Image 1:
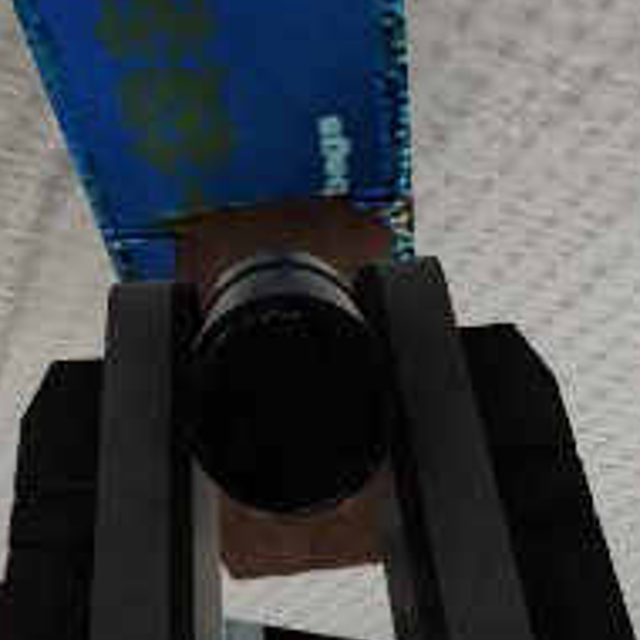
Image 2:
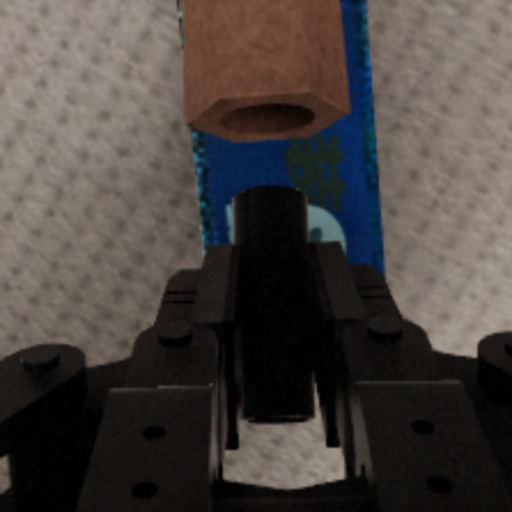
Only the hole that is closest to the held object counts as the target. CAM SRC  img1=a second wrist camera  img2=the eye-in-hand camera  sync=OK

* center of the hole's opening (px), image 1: (291, 431)
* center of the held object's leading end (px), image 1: (282, 327)
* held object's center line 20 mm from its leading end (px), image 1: (284, 353)
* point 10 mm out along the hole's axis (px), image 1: (290, 436)
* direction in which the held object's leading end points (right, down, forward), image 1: [0.06, 0.12, 0.99]
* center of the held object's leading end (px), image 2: (269, 198)
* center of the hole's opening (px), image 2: (267, 119)
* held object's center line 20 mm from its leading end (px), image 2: (273, 292)
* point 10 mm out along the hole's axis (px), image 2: (270, 166)
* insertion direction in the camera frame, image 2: [-0.05, -0.94, 0.33]
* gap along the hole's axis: 14 mm
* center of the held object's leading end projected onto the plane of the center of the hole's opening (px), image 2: (265, 135)
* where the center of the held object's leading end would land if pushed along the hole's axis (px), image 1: (285, 332)

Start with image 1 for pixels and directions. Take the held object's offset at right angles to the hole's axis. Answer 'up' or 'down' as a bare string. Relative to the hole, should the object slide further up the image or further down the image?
down

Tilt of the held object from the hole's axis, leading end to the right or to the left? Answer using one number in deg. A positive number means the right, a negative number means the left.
-2

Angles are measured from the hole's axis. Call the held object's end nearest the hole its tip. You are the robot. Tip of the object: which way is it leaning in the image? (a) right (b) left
b

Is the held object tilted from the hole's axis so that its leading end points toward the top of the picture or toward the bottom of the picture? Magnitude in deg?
up, 9°

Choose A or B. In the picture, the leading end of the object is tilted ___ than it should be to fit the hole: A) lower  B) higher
B
